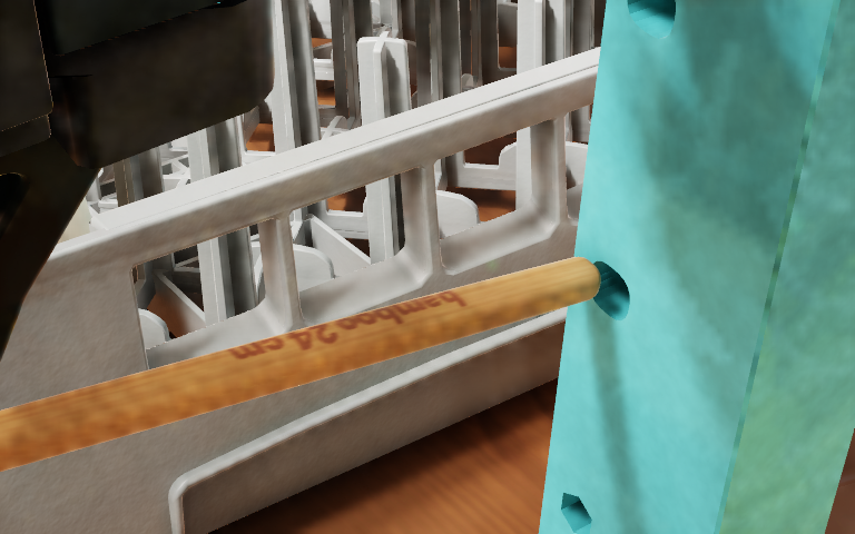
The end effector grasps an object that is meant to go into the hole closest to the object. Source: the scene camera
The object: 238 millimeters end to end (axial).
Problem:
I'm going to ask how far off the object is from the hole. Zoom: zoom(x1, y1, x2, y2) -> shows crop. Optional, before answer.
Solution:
zoom(470, 150, 690, 370)
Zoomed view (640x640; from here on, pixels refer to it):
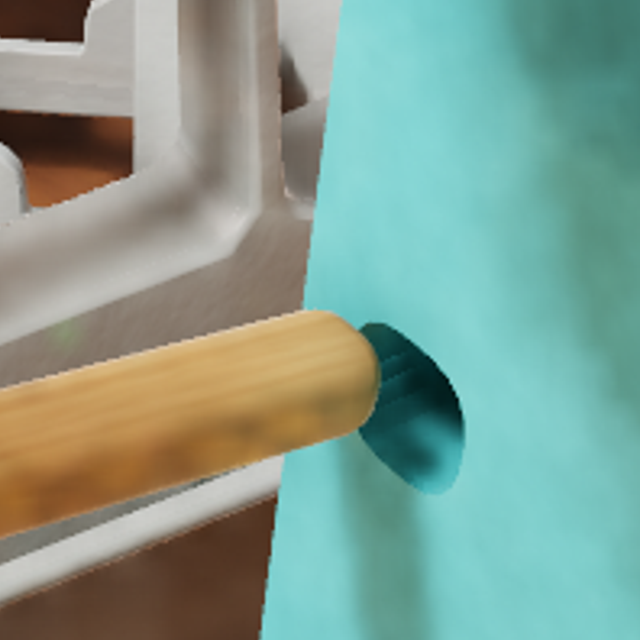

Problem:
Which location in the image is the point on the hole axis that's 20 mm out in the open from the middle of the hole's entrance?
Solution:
[134, 529]

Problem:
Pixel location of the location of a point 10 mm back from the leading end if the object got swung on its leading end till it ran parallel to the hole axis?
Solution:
[212, 425]

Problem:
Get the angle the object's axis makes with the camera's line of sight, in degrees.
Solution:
49

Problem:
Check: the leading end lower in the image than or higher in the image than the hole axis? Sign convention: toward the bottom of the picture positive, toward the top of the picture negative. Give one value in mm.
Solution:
-3.6

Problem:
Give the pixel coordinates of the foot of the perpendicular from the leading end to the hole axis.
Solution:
[389, 415]

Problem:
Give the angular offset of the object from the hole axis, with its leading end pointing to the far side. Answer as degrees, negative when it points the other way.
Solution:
+7

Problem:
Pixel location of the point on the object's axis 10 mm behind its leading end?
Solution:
[217, 402]

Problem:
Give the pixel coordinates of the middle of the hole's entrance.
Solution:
[404, 408]

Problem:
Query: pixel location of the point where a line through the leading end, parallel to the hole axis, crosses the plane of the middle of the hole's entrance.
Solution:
[360, 360]

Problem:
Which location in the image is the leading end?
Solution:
[345, 367]

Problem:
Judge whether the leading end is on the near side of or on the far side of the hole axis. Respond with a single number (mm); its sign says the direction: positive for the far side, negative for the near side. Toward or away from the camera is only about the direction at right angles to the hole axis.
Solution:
+2.1

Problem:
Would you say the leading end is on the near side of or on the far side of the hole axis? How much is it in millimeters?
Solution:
2.1 mm to the far side

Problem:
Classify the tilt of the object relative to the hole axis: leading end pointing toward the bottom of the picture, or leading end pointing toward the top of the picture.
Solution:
Down

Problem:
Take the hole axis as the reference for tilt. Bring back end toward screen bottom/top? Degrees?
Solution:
Toward screen bottom, 6°
